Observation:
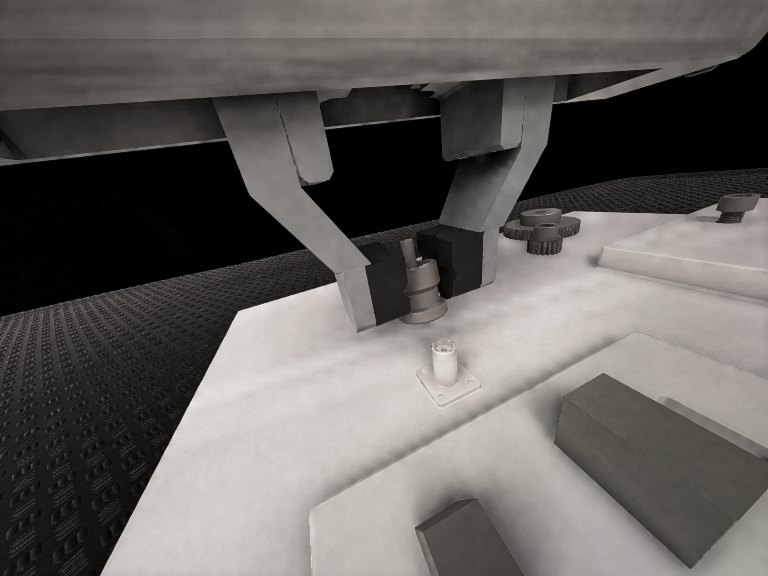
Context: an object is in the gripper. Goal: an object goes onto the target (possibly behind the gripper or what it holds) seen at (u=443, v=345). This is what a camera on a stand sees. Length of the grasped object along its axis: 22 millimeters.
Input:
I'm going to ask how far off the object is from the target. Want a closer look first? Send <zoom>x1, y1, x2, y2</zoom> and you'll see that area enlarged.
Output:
<zoom>300, 170, 530, 400</zoom>
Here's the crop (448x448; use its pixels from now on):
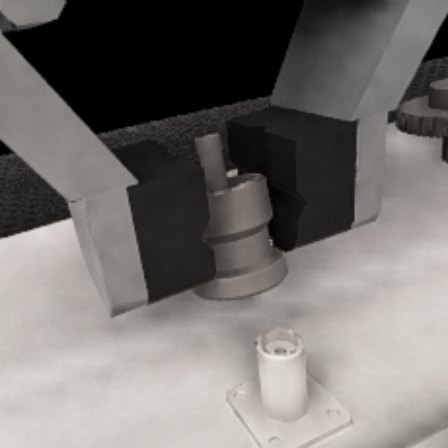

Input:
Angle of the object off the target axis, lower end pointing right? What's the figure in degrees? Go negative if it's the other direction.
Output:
6

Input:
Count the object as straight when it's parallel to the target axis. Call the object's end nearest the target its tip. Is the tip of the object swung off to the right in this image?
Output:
Yes.

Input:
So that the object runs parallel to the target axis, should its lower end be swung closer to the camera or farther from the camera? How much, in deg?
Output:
Farther, 11°

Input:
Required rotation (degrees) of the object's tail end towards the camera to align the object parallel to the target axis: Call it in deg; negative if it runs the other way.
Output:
11

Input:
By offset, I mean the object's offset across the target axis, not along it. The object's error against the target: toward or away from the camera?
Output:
Toward

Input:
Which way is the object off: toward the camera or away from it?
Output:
Toward the camera, 6 mm.
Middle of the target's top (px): (279, 341)
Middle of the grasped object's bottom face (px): (239, 280)
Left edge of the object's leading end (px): (192, 289)
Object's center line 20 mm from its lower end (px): (209, 151)
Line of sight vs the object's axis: 70°
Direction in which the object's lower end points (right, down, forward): [0.24, 0.95, 0.20]
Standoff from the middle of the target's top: 17 mm
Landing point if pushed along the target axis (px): (250, 367)
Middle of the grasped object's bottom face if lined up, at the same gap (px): (272, 258)
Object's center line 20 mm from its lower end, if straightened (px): (223, 153)
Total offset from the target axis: 8 mm
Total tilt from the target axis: 13°
